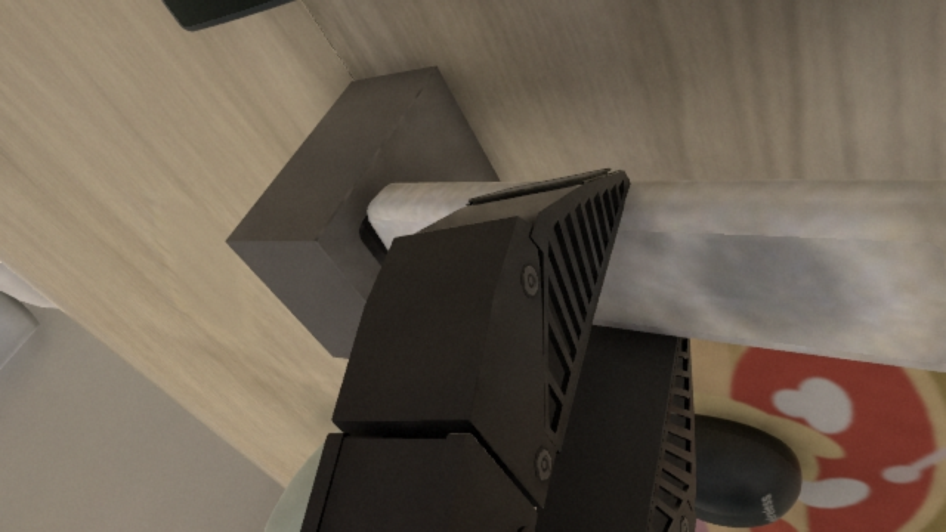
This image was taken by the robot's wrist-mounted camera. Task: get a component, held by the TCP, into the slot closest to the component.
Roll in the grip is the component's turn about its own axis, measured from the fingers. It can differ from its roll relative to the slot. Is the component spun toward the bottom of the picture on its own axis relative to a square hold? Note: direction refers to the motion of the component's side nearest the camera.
no
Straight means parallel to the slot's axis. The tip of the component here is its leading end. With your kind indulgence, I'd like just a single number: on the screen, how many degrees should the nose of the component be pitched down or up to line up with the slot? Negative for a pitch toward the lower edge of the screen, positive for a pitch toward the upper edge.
-3°
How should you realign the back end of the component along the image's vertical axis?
Tilt it up
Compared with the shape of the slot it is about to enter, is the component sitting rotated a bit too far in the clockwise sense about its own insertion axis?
Yes
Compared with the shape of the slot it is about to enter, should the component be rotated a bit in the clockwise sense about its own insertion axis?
No
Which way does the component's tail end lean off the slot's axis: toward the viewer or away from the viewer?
toward
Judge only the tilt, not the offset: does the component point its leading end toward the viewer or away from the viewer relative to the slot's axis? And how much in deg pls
6° away
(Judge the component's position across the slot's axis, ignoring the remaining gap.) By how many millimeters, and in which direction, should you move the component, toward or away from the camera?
4.8 mm away from the camera
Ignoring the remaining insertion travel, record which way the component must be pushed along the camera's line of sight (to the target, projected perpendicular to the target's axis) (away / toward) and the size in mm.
Away, 4.8 mm
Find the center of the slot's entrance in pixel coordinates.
x=402, y=260
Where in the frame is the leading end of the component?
x=399, y=242
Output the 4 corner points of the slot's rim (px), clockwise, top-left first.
x=380, y=193, x=443, y=283, x=423, y=321, x=355, y=232
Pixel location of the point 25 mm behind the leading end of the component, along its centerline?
x=460, y=246
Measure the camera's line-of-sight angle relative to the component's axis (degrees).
43
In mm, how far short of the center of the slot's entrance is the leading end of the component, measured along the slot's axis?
2.8 mm
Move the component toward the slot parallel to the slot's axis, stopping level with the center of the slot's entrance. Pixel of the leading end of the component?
x=392, y=242
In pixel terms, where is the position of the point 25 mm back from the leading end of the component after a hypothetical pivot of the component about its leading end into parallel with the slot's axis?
x=466, y=242
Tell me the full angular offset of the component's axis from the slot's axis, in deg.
7
